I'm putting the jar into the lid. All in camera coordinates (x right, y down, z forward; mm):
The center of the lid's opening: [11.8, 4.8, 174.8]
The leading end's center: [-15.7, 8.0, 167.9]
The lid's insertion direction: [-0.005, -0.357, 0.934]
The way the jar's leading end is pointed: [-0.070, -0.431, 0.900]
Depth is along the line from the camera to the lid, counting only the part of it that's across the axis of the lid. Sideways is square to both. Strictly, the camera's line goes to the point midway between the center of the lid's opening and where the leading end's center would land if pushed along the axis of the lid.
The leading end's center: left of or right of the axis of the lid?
Left

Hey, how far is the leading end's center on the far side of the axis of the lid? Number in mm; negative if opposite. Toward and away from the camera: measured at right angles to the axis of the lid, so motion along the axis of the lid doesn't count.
1.0

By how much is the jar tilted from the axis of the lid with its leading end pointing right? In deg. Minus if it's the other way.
-4

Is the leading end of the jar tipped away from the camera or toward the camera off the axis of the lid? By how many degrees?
Toward, 5 degrees
